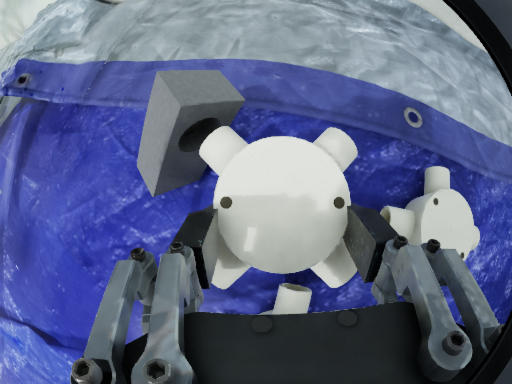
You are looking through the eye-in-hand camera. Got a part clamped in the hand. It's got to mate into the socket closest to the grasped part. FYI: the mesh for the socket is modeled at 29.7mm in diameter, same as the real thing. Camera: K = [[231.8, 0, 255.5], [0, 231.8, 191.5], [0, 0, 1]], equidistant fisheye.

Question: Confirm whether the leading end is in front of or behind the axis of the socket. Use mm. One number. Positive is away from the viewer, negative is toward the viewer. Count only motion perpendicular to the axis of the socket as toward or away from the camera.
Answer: 1.5

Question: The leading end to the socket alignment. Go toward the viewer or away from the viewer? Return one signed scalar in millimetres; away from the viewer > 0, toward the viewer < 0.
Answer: -1.5

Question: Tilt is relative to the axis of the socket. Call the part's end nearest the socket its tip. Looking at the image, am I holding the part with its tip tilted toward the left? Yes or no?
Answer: Yes

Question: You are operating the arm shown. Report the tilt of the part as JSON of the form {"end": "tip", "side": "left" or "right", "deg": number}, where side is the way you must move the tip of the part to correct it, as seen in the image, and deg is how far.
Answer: {"end": "tip", "side": "right", "deg": 9}

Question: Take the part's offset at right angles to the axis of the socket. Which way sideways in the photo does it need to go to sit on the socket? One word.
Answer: left

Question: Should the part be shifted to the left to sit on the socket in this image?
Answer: Yes

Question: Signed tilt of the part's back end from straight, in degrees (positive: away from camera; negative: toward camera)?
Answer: +4°
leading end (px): (214, 141)
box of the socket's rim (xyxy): [178, 117, 221, 152]
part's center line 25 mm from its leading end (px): (243, 169)
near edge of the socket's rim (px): (192, 124)
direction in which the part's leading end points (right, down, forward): [-0.70, -0.70, 0.12]
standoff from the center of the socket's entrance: 8.1 mm
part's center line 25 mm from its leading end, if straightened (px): (237, 173)
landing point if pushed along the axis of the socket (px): (207, 131)
